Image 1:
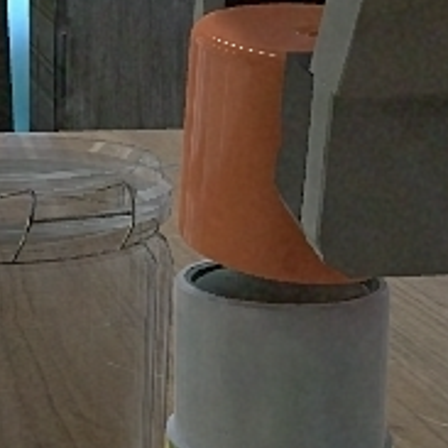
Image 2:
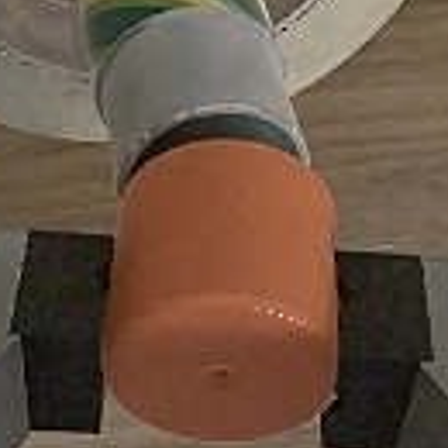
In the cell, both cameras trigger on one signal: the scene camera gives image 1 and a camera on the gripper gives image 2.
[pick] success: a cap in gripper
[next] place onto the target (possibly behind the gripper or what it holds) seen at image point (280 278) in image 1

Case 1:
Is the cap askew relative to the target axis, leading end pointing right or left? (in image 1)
Left

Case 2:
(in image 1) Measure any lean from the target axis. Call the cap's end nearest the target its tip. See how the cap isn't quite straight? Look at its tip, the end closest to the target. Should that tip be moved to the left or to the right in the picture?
Right

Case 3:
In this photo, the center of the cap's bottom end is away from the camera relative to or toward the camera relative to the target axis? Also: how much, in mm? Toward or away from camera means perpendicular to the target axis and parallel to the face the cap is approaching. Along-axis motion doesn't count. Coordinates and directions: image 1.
Away, 1 mm

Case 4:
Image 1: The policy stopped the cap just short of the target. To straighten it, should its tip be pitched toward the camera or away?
Its tip should be pitched toward the camera.
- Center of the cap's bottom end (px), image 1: [292, 232]
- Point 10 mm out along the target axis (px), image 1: [282, 193]
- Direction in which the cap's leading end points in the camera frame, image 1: [-0.01, 0.93, 0.35]
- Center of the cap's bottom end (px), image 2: [226, 218]
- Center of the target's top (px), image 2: [214, 181]
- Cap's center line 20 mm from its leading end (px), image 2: [222, 348]
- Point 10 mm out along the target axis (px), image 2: [229, 238]
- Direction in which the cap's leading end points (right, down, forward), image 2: [0.06, -0.71, 0.70]
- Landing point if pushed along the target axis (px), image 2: [218, 189]
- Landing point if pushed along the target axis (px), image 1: [291, 276]
